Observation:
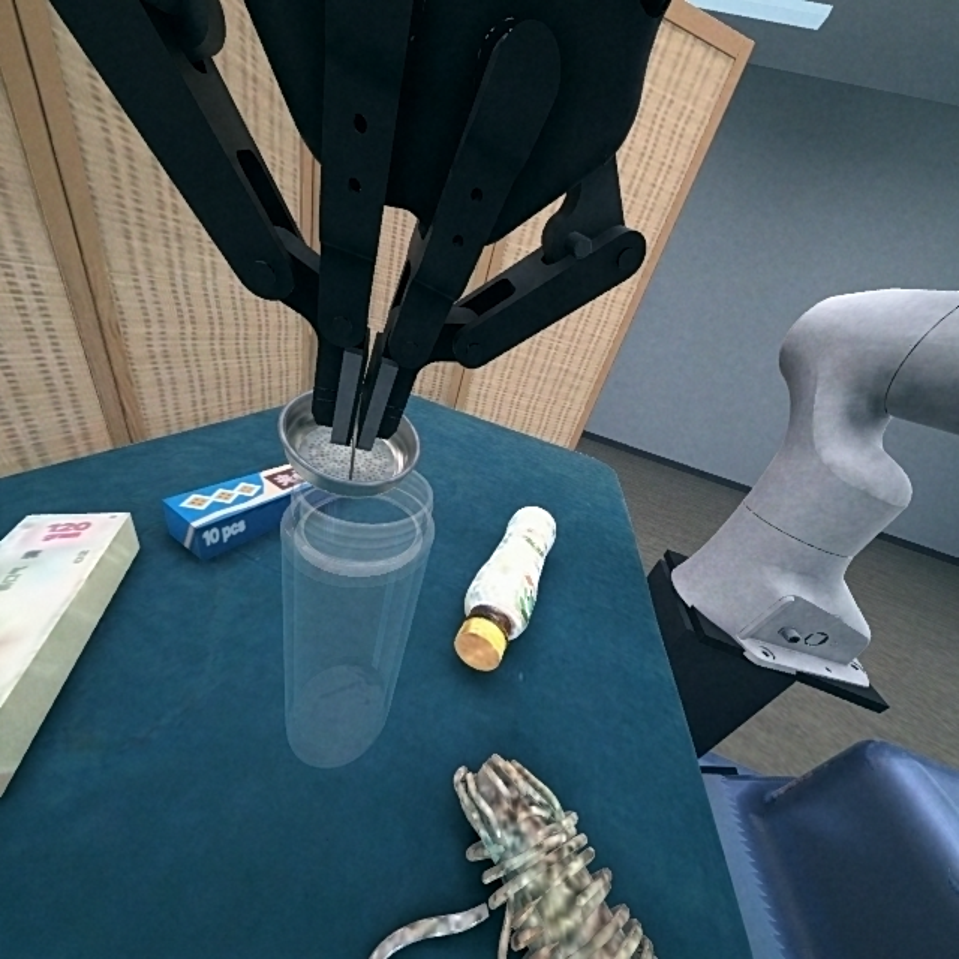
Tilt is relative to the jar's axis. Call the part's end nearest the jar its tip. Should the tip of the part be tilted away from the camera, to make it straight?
No
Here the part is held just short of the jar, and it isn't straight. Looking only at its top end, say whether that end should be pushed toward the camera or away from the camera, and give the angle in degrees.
Away from the camera, 20°
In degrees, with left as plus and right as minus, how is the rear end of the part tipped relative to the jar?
-7°
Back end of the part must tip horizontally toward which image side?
Left
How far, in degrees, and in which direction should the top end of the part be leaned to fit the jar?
7° to the left
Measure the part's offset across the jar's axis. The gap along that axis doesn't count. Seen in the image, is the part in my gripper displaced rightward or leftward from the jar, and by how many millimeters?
Leftward, 8.7 mm
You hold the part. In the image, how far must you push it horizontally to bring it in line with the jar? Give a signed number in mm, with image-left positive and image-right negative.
-8.7 mm
